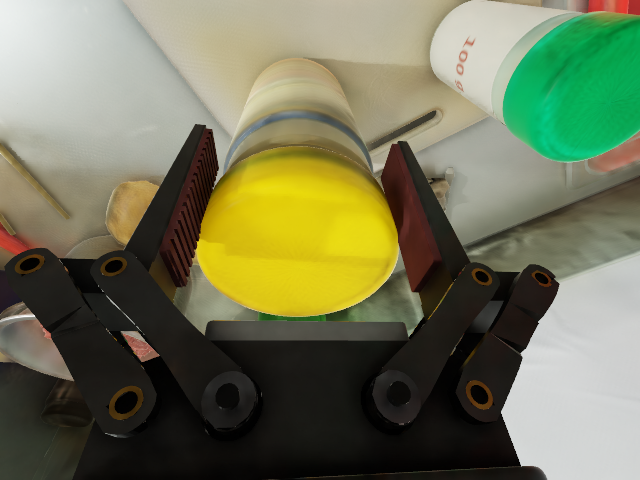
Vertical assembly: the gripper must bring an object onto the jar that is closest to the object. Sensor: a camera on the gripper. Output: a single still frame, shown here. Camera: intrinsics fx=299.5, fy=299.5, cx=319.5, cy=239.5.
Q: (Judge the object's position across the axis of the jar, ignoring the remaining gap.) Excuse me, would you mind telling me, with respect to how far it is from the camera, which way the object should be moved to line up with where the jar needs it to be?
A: Nearer the camera
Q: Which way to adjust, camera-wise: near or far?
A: Near.
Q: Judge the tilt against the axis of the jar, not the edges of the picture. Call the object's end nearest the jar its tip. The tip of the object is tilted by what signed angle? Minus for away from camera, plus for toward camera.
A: +4°
